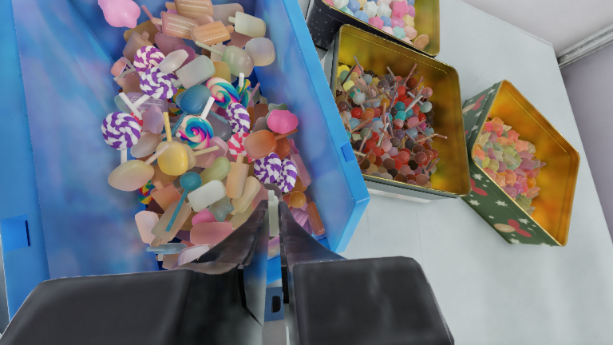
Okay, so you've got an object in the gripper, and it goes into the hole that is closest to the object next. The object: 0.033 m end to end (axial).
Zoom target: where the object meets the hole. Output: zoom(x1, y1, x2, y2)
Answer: zoom(200, 155, 390, 345)
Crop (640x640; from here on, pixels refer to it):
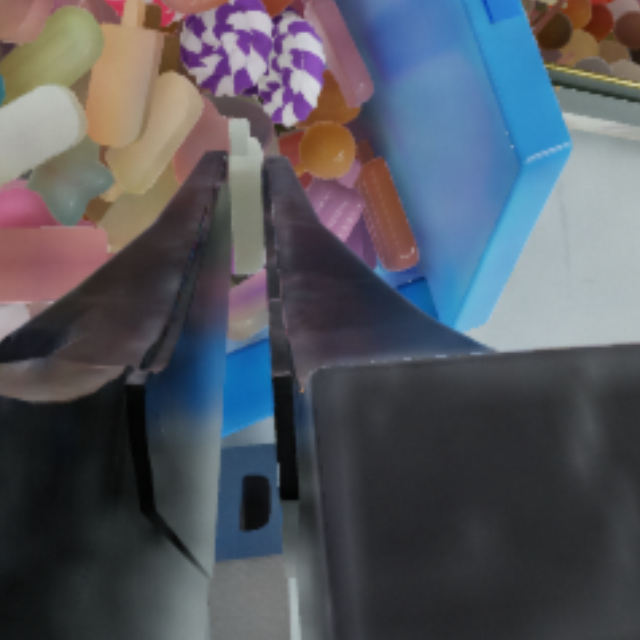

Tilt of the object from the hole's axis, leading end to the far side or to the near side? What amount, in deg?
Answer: Far side, 9 degrees

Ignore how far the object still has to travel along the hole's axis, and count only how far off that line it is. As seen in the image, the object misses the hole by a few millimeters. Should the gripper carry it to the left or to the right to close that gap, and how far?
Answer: To the left, 1.6 mm

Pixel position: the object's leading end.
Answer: (250, 262)

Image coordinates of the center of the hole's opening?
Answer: (255, 501)

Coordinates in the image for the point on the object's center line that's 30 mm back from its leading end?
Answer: (244, 133)

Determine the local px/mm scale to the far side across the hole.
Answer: 3.7

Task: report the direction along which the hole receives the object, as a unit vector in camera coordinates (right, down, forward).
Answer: [0.01, 0.97, 0.24]

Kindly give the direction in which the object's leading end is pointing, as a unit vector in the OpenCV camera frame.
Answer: [-0.02, 0.92, 0.39]

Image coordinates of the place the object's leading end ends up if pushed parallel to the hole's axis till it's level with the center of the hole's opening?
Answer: (262, 496)

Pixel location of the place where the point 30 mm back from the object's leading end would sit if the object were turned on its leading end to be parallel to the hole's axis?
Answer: (243, 123)
